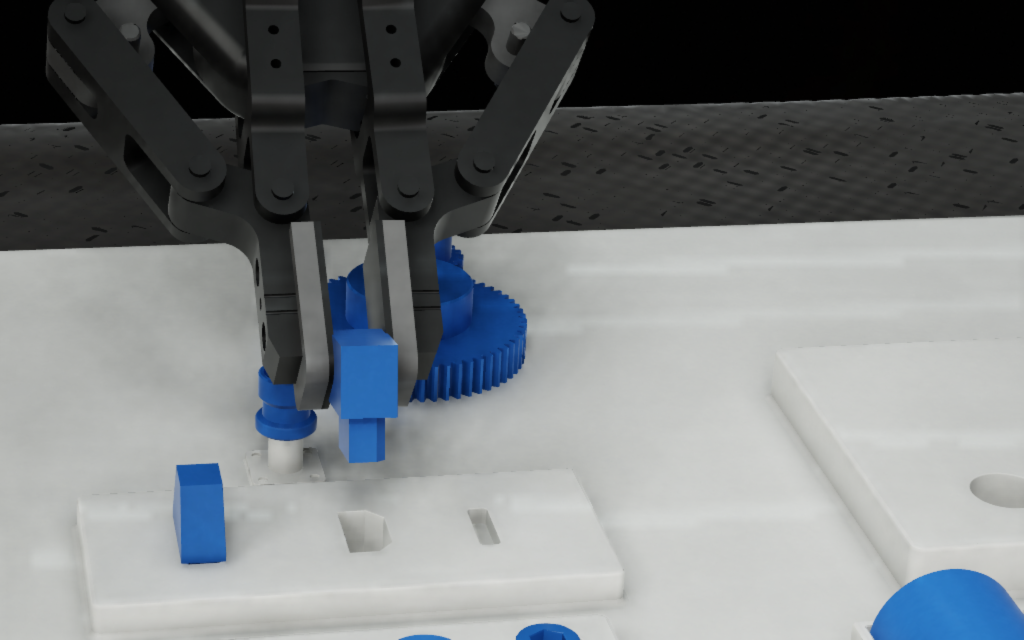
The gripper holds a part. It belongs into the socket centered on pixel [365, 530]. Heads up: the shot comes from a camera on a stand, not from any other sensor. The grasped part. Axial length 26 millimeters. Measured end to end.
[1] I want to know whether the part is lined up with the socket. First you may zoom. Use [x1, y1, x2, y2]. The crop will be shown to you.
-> [140, 270, 510, 640]
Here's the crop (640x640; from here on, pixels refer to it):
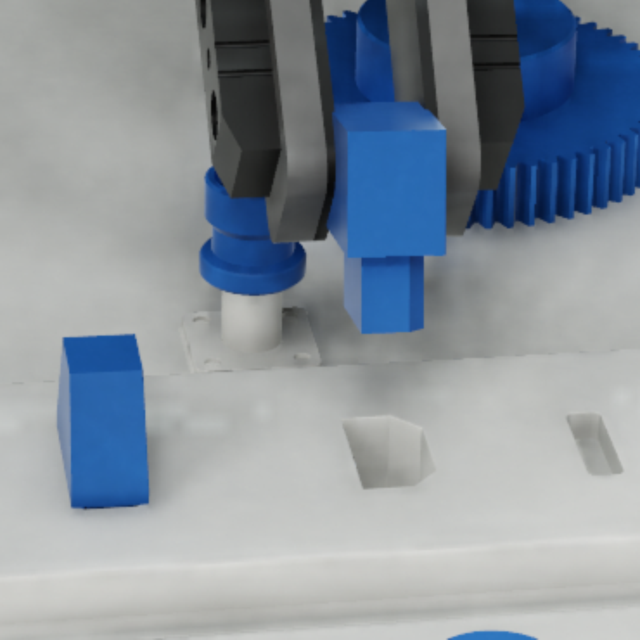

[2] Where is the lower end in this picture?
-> [384, 318]

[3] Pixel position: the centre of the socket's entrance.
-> [389, 451]

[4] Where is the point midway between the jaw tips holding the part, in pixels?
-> [370, 160]

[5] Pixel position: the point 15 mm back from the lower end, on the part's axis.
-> [384, 201]

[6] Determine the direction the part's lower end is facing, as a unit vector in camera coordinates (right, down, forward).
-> [-0.01, 0.99, 0.16]

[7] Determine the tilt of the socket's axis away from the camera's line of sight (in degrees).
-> 61

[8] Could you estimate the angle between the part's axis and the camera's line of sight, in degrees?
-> 78

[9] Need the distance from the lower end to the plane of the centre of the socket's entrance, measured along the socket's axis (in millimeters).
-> 25

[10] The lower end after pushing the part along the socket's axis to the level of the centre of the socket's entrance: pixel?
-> [378, 489]

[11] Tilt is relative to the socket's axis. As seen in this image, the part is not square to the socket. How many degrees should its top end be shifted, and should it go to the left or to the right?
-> 2 degrees, to the right

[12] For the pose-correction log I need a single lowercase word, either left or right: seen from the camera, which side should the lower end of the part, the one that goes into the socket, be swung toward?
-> left

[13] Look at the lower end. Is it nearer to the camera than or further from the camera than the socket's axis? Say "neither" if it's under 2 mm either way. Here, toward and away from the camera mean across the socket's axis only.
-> nearer

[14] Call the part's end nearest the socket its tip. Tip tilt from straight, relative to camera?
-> 15° toward the camera.

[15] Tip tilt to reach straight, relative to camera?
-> 15° away from the camera.
